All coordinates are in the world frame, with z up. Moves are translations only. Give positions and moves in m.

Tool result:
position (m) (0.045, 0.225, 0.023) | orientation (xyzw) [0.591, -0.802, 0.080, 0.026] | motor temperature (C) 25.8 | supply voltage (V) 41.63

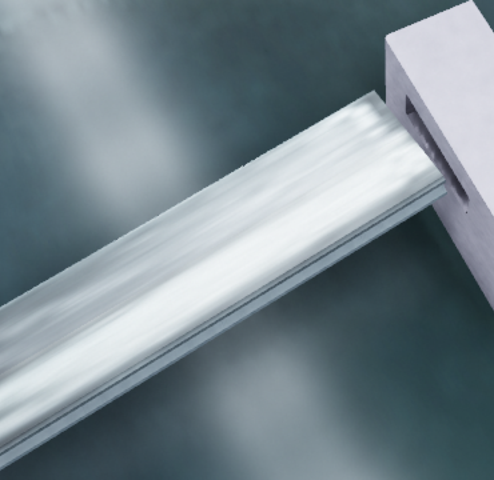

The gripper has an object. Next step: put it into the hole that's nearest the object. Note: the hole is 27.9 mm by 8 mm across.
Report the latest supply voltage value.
41.63 V

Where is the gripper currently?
(0.045, 0.225, 0.023)
